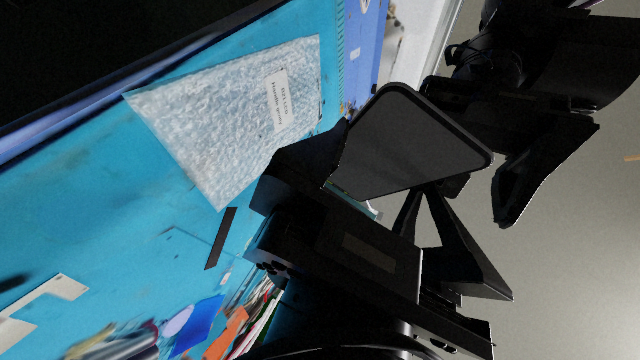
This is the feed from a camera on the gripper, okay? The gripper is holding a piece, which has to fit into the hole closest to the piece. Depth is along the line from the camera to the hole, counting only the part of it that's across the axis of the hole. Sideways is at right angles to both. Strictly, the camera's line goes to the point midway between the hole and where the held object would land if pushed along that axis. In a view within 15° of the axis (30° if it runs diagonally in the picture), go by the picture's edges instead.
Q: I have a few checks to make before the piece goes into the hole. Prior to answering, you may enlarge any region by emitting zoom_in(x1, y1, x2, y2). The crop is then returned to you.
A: zoom_in(280, 70, 510, 300)
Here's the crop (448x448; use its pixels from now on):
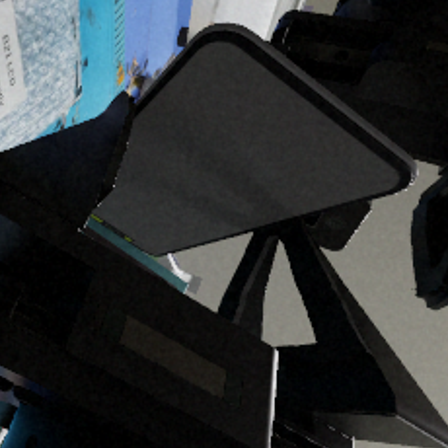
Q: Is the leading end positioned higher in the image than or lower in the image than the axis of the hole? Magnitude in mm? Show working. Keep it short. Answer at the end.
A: Leading end at (106, 226), hole at (118, 251)
Gap along the axis ≈ 0.5 mm
Pushed straight in, it lands at (106, 226)
Its miss has a component of 28.0 px toward the top of the picture
Scale that way ≈ 1.68 px/mm
Offset = 28.0 / 1.68 = 16.7 mm
Answer: Higher, 16.7 mm
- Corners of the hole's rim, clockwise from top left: (69, 214), (167, 281), (165, 287), (66, 220)
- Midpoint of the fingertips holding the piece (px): (203, 161)
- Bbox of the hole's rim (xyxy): [66, 214, 167, 287]
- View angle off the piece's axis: 26°
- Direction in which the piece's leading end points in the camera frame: [-0.31, 0.24, 0.92]
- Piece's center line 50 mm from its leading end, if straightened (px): (145, 203)
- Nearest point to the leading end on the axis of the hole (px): (118, 251)
